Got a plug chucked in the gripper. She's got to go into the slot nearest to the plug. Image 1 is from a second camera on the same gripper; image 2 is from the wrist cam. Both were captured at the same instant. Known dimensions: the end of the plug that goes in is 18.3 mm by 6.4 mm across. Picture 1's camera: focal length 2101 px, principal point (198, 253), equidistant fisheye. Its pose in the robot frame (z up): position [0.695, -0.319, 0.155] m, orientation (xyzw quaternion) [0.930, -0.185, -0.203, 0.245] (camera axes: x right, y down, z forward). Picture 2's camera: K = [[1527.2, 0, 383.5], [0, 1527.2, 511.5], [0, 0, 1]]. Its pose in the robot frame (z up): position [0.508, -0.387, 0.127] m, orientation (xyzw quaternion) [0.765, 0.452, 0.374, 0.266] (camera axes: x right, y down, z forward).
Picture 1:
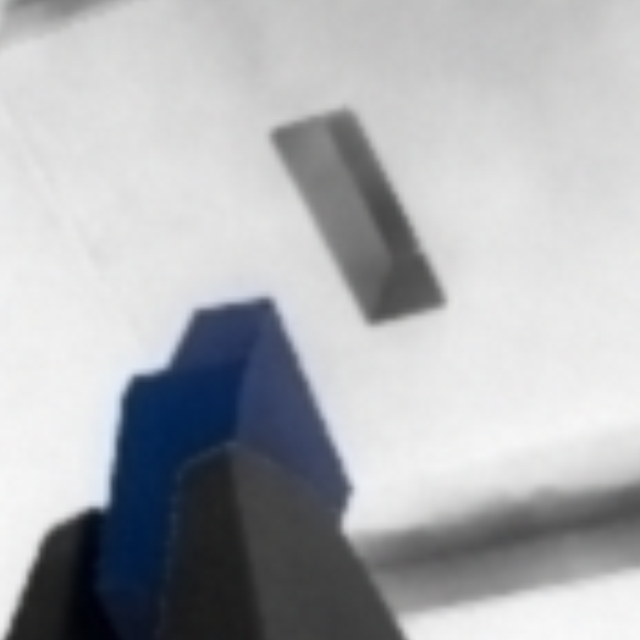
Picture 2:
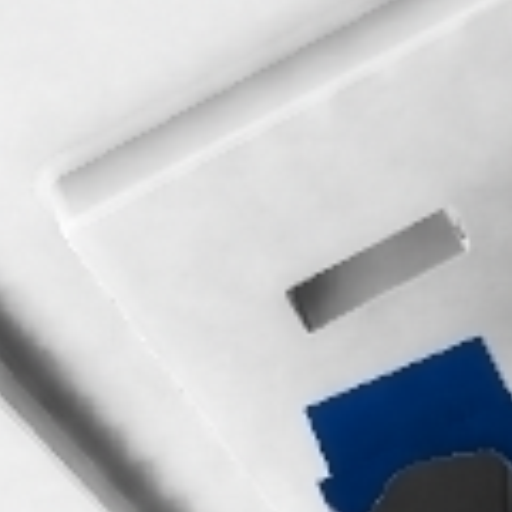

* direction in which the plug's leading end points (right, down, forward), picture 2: [-0.32, -0.76, 0.56]
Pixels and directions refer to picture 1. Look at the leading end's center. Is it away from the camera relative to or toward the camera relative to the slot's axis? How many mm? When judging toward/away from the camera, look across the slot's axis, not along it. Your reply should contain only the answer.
away, 5.3 mm
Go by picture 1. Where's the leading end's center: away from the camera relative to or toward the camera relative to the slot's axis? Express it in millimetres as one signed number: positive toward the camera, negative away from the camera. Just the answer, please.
-5.3
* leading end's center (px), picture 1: (274, 402)
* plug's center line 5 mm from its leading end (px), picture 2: (416, 428)
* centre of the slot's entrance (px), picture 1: (359, 219)
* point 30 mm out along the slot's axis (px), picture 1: (262, 442)
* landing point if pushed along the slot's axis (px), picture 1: (334, 266)
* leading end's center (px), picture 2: (399, 391)
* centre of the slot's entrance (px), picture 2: (379, 271)
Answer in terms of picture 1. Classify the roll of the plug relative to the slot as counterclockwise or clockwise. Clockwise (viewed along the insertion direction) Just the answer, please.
clockwise
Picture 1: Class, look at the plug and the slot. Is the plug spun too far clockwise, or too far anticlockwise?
clockwise
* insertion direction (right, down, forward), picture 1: [0.29, -0.53, 0.80]
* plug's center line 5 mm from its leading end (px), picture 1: (258, 442)
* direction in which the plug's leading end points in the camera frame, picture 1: [0.26, -0.54, 0.80]
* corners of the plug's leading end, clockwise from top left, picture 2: (303, 408), (480, 334), (491, 374), (320, 445)
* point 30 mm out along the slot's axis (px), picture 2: (483, 478)
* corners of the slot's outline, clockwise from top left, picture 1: (266, 131), (350, 105), (449, 304), (367, 326)
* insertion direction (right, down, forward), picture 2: [-0.33, -0.75, 0.58]
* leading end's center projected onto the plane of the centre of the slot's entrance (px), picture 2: (337, 263)
